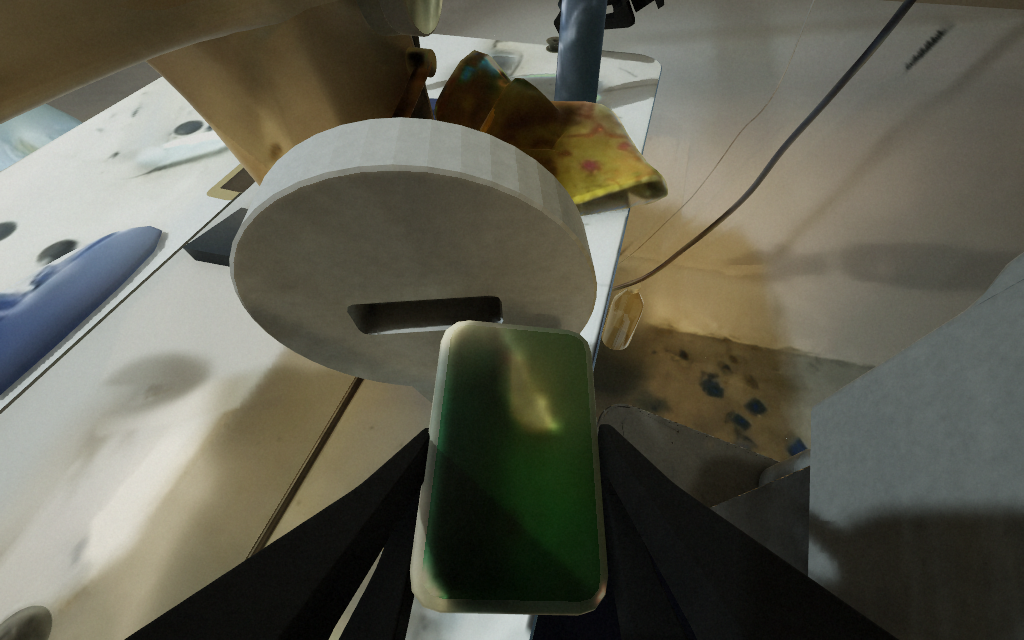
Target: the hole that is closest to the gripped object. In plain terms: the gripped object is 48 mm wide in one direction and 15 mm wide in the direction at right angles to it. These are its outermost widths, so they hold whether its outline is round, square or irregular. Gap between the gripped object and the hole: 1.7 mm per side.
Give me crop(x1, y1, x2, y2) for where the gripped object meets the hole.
crop(250, 160, 730, 640)
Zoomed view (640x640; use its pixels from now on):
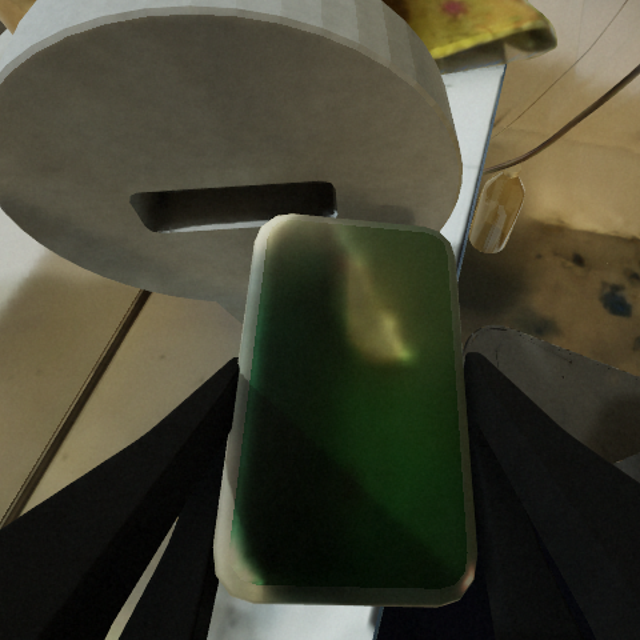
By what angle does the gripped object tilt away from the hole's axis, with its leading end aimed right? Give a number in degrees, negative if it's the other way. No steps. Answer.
+5
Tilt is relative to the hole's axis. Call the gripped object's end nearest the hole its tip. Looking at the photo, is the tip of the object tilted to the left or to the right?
To the right.
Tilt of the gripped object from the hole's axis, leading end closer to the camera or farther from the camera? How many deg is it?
5° closer
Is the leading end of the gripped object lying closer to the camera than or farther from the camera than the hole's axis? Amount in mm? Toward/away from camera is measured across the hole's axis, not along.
2.9 mm closer
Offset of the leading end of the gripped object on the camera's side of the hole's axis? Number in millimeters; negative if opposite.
+2.9
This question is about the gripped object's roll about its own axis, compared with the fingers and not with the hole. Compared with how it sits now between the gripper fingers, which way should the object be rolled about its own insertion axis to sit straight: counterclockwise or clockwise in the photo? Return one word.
counterclockwise
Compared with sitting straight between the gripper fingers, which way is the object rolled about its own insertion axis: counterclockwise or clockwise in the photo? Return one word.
clockwise
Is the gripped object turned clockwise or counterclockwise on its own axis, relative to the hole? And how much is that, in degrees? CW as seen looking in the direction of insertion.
10° clockwise
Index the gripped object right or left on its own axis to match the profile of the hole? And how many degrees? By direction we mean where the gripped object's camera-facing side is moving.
10° left
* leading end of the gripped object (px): x=355, y=229
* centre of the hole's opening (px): x=237, y=208
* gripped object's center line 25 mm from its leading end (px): x=352, y=327
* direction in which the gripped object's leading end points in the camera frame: [0.03, -0.87, 0.49]
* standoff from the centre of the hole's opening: 8.6 mm
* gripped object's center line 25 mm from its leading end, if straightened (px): x=362, y=323
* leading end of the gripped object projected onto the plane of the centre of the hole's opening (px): x=353, y=202
